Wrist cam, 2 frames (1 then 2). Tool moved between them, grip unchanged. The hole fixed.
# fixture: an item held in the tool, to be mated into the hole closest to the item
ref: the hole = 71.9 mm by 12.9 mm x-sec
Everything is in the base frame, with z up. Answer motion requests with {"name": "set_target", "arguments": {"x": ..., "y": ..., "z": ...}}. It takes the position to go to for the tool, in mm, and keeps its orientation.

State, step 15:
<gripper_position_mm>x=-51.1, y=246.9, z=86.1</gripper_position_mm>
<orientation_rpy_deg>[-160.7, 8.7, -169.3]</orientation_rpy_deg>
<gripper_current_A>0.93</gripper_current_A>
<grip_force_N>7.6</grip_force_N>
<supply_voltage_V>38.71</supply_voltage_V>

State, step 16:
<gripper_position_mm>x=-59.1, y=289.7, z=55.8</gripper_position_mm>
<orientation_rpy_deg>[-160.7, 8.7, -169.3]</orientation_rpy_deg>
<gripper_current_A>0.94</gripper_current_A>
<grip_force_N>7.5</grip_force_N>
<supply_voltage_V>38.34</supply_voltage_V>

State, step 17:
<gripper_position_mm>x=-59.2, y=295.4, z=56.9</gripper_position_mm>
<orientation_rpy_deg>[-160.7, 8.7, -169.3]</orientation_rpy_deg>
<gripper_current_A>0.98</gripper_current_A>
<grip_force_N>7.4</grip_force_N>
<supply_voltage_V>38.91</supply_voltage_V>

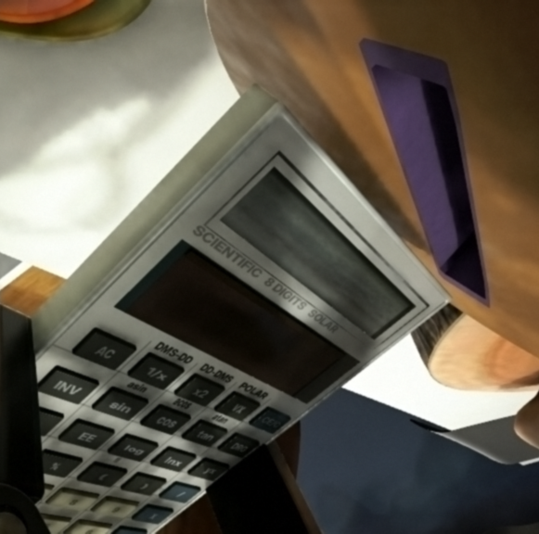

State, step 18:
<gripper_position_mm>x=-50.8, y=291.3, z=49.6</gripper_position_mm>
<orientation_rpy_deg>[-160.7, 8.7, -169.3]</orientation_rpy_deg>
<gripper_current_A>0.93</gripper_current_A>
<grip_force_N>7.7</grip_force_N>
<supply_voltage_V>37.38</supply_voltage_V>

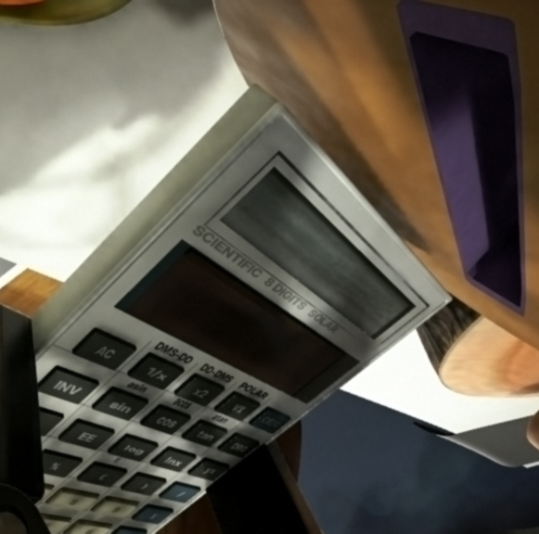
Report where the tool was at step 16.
x=-59.1, y=289.7, z=55.8

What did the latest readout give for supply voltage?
37.38 V
